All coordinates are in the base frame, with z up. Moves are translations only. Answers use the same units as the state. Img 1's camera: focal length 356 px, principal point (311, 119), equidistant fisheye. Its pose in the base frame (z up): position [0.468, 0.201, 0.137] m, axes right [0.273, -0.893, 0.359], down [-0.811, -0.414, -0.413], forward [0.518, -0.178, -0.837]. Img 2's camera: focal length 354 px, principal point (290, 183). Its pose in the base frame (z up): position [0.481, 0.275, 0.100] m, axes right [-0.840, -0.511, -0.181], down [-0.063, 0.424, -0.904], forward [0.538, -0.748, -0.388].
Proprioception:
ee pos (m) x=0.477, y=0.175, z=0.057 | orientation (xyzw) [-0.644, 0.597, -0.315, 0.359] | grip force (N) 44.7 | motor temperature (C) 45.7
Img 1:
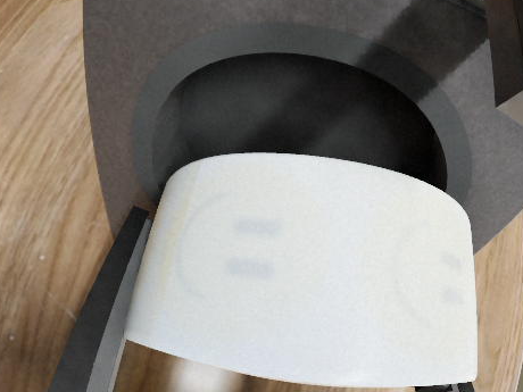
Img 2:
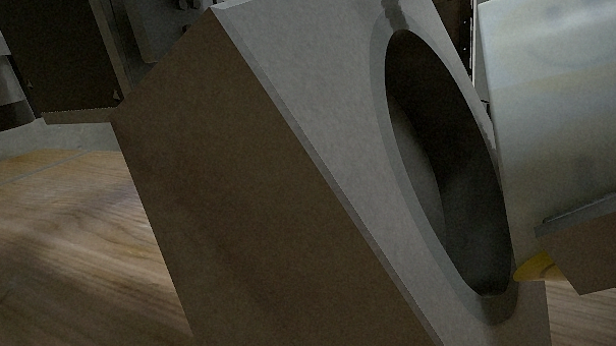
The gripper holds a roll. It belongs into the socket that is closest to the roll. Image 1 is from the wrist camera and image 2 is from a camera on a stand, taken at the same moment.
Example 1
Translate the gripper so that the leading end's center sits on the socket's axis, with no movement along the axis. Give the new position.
x=0.478, y=0.183, z=0.060
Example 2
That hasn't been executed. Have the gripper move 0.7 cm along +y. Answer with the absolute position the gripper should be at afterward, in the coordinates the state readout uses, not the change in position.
x=0.477, y=0.182, z=0.057
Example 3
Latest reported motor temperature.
45.7 C
